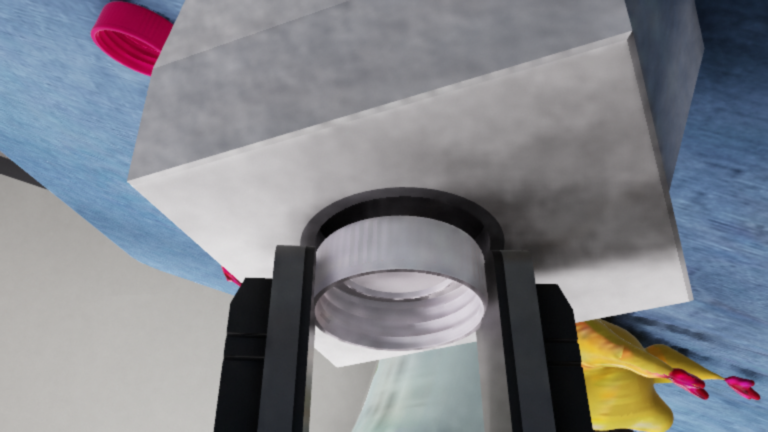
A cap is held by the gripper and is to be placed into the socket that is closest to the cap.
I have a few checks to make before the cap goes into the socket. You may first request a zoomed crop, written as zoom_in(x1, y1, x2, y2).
zoom_in(210, 60, 540, 390)
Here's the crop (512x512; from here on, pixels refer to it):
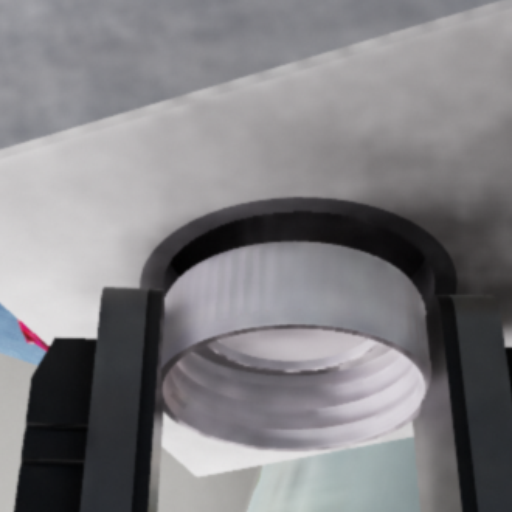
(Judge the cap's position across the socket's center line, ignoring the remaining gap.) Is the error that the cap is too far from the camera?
Yes
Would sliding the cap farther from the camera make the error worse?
Yes
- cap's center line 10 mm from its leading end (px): x=293, y=383
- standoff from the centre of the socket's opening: 2 mm
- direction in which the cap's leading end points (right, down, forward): [0.00, -0.83, 0.56]
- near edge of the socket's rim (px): x=297, y=211
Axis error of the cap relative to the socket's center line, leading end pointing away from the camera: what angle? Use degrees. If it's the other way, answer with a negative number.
-1
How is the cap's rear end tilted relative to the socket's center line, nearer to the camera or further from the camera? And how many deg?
further, 1°
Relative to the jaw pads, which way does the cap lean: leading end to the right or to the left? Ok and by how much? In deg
0°
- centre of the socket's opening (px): x=298, y=292
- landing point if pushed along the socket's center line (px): x=292, y=299
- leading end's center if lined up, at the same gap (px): x=298, y=303
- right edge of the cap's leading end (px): x=424, y=307
